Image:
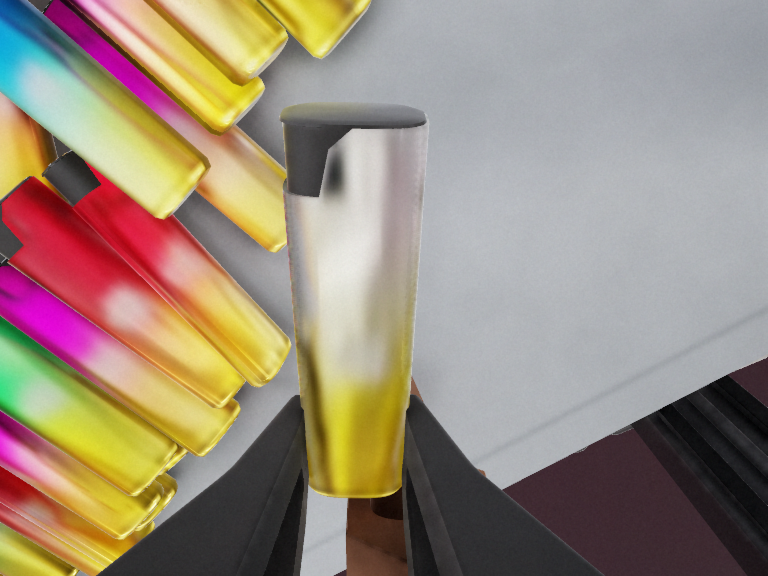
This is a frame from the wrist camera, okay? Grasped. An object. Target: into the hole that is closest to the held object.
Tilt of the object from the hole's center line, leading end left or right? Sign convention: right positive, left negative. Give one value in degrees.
-1
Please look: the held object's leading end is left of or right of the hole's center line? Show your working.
Leading end at (355, 481), hole at (420, 499)
Gap along the axis ≈ 5.5 mm
Pushed straight in, it lands at (356, 500)
Its miss has a component of 64.6 px left
Scale that way ≈ 4.46 px/mm
Offset = 64.6 / 4.46 = 14.5 mm
Final answer: left
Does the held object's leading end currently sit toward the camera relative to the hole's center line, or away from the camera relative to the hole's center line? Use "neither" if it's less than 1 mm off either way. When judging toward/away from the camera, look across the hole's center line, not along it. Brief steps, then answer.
Leading end at (355, 481), hole at (420, 499)
Gap along the axis ≈ 5.5 mm
Pushed straight in, it lands at (356, 500)
Its miss has a component of 2.2 px toward the camera
Scale that way ≈ 3.23 px/mm
Offset = 2.2 / 3.23 = 0.7 mm
Final answer: neither
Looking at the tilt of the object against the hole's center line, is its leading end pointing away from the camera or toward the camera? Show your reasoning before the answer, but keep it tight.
If it were straight, the object would be seen about 49° from end-on
It's seen about 37° from end-on
Its rear end leans 49 - 37 = 12° toward the camera, so its leading end points away from the camera
Final answer: away
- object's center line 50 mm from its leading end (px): (354, 294)
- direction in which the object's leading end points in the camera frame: [-0.02, 0.83, 0.56]
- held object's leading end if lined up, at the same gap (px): (421, 480)
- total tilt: 13°
